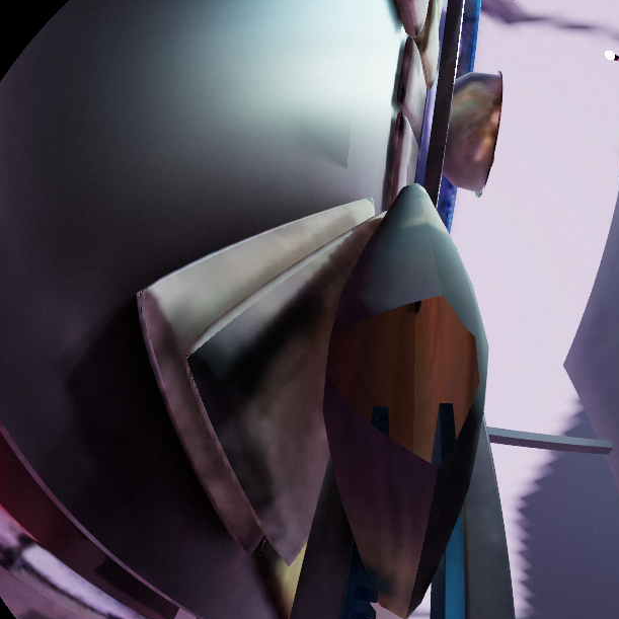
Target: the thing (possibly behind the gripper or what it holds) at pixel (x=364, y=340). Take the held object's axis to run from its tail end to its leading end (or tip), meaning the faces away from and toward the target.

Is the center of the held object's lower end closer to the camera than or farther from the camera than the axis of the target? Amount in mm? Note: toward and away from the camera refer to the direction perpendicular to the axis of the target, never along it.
Unclear from this view: somewhere between 22.0 mm closer and 11.0 mm closer. I'd look again from closer, or from another side.
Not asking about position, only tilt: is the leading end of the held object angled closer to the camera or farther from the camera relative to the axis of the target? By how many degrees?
closer, 1°
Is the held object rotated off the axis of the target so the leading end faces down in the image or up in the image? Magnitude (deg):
down, 9°
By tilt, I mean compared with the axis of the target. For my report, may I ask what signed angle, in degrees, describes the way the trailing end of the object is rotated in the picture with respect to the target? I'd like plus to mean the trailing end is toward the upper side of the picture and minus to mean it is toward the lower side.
+9°
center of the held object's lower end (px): (391, 316)
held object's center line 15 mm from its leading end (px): (433, 317)
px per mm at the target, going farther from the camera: 0.4
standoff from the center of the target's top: 11.2 mm
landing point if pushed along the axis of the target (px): (361, 311)
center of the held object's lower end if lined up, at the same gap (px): (390, 345)
